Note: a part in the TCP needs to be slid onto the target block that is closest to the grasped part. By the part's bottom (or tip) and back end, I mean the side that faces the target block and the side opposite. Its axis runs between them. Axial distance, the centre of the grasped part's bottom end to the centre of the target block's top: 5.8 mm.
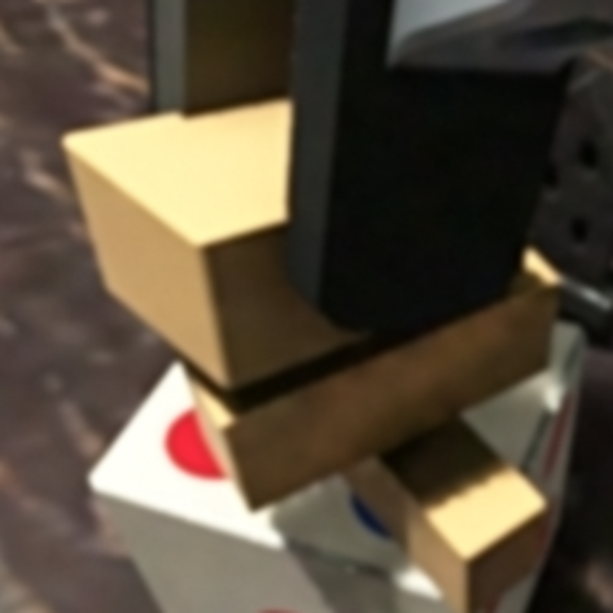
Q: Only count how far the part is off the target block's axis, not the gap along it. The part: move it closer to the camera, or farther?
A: Farther
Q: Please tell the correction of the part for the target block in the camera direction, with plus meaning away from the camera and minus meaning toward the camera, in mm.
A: +2.0 mm
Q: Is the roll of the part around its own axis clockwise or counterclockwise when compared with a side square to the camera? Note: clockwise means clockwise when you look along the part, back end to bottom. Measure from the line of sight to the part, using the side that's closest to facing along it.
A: Counterclockwise
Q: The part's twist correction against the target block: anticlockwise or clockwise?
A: The twist correction is clockwise.
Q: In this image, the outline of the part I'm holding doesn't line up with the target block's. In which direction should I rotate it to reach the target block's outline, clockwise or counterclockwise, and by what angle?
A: Clockwise, 4°.
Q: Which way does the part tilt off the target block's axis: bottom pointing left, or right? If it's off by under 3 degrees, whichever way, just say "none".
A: Left
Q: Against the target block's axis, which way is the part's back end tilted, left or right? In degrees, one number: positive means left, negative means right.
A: -4
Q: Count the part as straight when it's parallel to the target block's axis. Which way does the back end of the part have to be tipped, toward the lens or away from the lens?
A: Toward the lens
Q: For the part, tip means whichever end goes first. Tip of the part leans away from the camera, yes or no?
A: No
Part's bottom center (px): (333,280)
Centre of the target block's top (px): (380,309)
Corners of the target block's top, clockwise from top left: (162,345), (500,219), (567,277), (222,426)
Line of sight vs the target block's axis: 49 degrees
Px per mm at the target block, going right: 9.5
